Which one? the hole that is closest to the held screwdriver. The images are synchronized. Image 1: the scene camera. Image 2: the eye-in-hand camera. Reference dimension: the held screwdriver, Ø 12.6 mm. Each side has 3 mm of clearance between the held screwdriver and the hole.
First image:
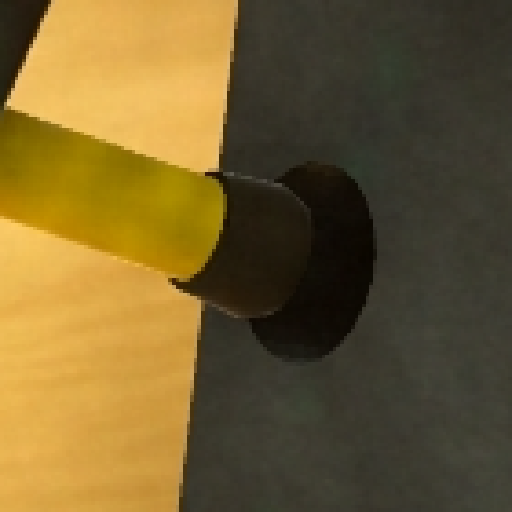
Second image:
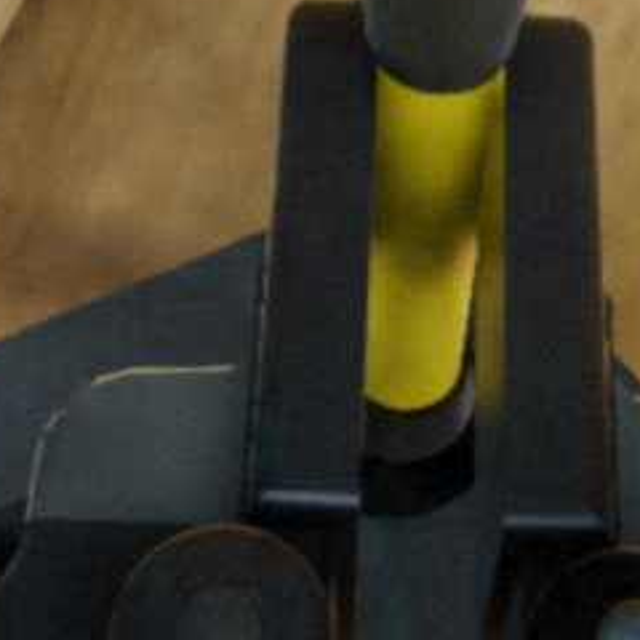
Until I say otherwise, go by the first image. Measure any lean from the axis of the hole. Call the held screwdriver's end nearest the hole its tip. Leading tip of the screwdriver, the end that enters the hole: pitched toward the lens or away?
Toward the lens

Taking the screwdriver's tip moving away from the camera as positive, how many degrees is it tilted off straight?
-11°

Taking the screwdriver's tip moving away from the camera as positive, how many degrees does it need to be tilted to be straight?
11°

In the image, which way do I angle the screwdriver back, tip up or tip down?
Tip up
